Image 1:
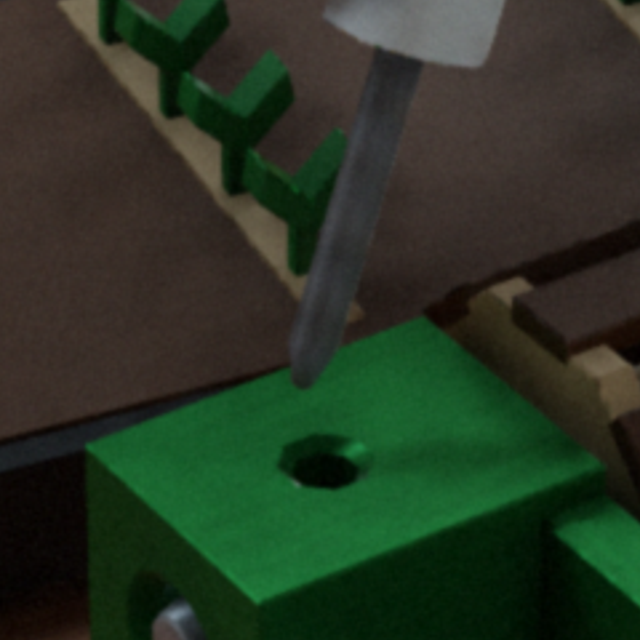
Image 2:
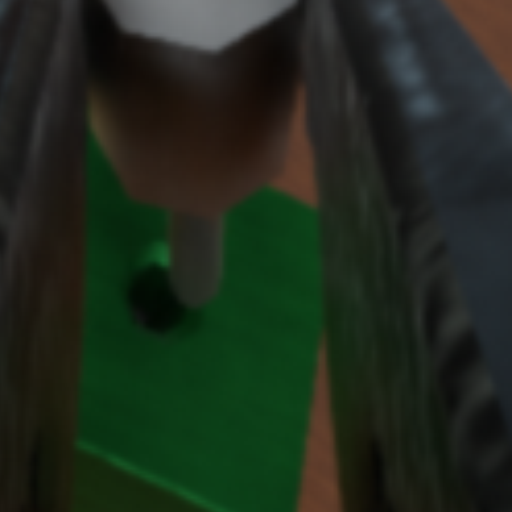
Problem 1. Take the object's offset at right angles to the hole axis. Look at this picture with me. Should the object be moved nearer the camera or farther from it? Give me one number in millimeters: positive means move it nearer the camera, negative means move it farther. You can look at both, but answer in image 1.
+2 mm

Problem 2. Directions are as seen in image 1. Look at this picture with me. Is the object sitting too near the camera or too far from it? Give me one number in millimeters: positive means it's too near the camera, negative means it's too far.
-2 mm

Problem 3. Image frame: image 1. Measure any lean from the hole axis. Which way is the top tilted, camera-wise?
Away from the camera.

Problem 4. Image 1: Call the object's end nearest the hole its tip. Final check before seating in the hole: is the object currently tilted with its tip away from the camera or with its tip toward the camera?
It is tilted with its tip 20° toward the camera.

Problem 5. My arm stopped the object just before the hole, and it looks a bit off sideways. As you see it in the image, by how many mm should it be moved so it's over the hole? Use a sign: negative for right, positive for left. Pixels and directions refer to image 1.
-2 mm

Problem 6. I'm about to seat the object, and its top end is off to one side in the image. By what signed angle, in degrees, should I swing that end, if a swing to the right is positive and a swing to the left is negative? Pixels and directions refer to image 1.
-16°
